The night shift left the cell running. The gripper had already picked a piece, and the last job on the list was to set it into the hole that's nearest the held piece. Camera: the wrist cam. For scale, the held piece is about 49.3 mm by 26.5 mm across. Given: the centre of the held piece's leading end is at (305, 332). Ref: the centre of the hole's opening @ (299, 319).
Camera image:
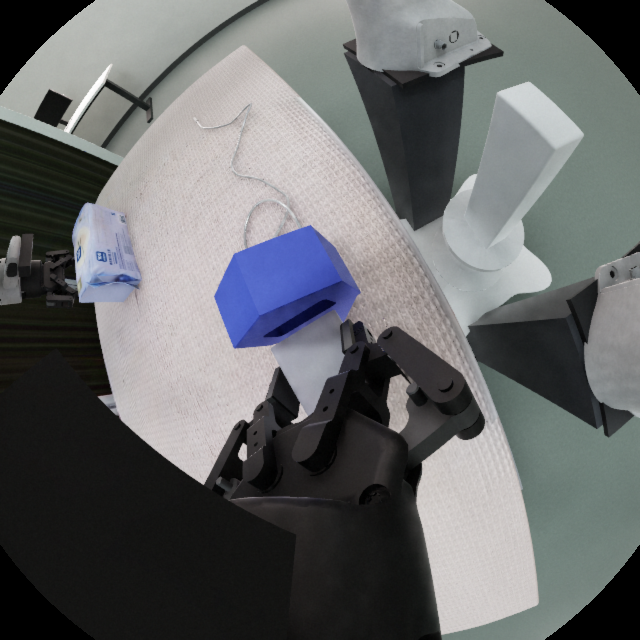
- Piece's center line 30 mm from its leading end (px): (327, 370)
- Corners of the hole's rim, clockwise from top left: (260, 337), (324, 298), (337, 303), (281, 336)
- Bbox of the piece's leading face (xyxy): [268, 308, 337, 352]
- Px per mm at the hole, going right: 1.5
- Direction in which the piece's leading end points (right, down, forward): [-0.50, -0.83, 0.25]
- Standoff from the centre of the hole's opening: 8.7 mm
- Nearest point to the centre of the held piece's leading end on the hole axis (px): (305, 331)
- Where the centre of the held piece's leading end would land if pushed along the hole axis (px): (299, 321)
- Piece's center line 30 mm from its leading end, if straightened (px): (324, 372)

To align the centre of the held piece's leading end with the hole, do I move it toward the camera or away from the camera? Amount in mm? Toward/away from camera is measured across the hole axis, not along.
Hard to tell from this view: probably between 9.0 mm toward and 3.0 mm away. A closer look or another angle would help.

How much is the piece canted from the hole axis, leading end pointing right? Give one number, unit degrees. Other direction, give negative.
-4

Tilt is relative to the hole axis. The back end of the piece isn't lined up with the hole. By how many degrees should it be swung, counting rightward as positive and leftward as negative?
-4°

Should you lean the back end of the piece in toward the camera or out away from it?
away

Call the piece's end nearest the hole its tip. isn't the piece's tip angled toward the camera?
no

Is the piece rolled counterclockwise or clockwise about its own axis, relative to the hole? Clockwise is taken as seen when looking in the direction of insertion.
Clockwise

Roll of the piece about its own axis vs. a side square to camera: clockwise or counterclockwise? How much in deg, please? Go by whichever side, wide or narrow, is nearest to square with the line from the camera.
Counterclockwise, 5 deg
